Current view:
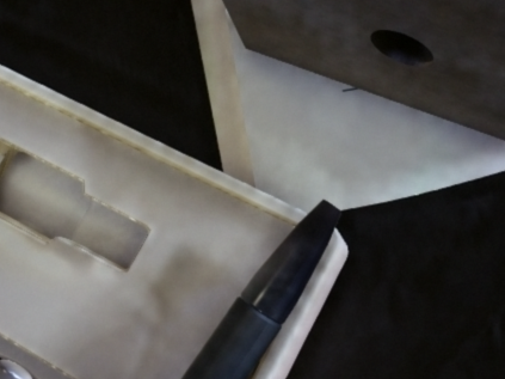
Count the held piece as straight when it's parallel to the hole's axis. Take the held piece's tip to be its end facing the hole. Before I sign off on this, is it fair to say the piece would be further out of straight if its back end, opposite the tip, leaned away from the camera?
Yes
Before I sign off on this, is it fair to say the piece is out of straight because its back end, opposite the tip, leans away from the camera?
Yes
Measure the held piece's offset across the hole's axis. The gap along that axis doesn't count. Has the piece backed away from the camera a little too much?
No
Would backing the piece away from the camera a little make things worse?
No
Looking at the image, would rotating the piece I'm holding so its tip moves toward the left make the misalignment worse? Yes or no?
No
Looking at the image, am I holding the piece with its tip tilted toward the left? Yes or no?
No
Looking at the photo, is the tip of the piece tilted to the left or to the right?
To the right.
